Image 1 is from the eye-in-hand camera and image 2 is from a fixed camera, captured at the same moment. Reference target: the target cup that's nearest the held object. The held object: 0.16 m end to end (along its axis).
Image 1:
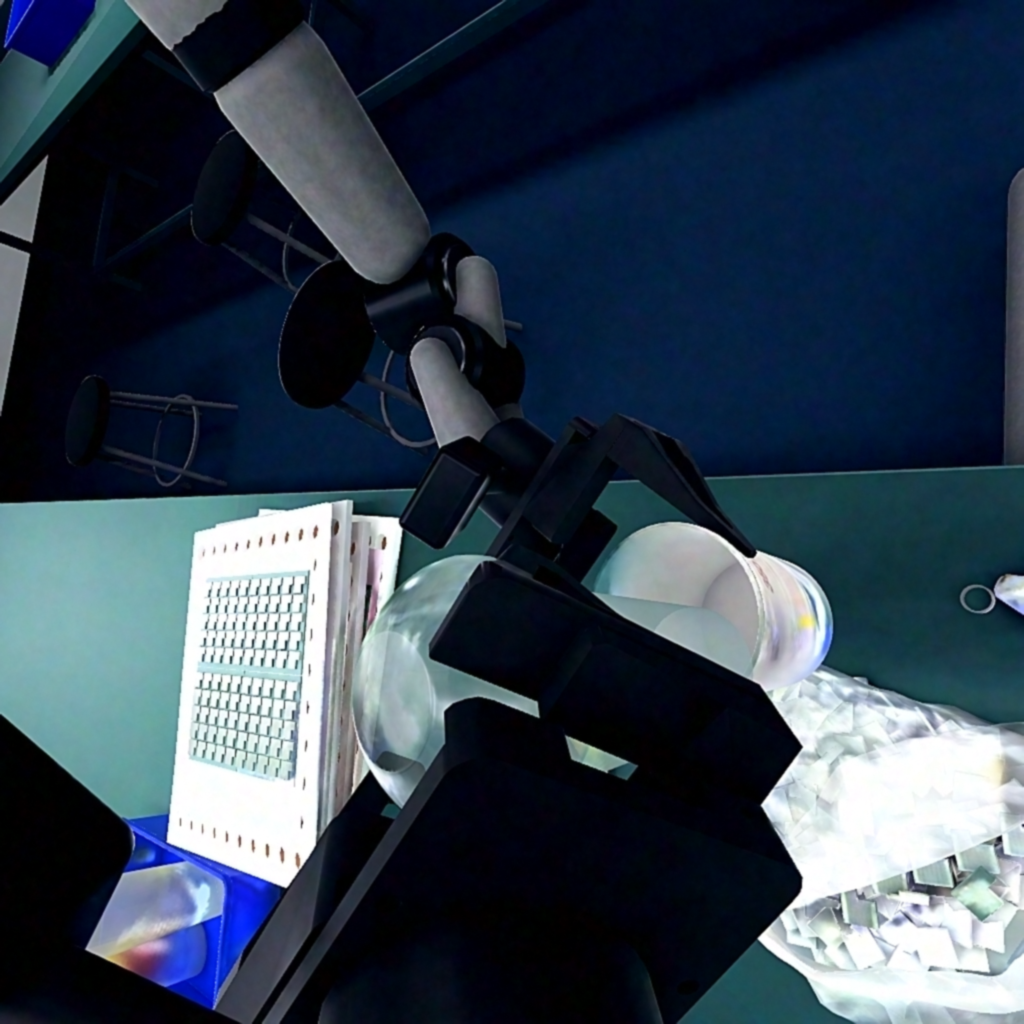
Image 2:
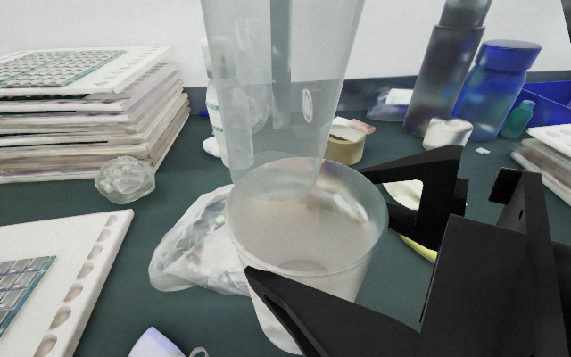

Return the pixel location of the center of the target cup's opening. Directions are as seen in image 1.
[667, 616]
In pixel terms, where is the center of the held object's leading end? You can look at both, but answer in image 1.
[696, 667]
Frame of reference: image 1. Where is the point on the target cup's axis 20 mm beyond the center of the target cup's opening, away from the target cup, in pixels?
[646, 614]
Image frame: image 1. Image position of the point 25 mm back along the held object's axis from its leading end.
[664, 670]
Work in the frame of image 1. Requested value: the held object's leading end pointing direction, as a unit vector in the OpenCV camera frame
[0.71, 0.10, 0.69]
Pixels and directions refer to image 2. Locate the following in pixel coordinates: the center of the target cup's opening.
[304, 201]
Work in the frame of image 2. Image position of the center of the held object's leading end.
[274, 172]
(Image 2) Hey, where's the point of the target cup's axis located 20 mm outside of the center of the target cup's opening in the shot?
[305, 172]
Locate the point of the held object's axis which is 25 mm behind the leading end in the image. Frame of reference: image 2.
[276, 135]
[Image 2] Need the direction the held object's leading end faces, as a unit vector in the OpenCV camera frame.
[-0.07, 0.80, 0.59]
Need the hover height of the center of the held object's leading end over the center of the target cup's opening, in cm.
0.43
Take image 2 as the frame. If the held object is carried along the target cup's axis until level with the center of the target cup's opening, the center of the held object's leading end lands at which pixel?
[274, 178]
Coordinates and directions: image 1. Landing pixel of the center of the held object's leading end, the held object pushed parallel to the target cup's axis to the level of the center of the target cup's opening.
[700, 666]
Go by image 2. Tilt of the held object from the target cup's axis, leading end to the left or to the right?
left
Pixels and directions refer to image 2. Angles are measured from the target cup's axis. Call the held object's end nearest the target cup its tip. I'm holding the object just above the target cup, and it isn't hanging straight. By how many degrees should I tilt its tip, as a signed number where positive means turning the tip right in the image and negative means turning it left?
6°
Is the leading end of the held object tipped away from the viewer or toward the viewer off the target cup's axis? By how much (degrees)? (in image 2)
2° toward
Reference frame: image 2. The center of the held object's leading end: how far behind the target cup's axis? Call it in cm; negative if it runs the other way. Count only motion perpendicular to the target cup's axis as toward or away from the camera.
2.08
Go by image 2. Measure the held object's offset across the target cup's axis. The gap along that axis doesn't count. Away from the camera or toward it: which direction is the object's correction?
Toward the camera.
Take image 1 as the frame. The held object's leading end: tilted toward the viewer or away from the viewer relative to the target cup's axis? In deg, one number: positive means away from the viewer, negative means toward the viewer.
-6
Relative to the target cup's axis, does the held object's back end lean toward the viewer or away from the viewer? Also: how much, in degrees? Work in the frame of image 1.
6° away
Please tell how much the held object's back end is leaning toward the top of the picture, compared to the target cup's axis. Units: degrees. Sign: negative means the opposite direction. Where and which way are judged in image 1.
-2
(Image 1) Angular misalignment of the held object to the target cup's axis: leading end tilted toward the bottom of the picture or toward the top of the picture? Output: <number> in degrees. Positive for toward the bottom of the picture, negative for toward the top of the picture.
-2
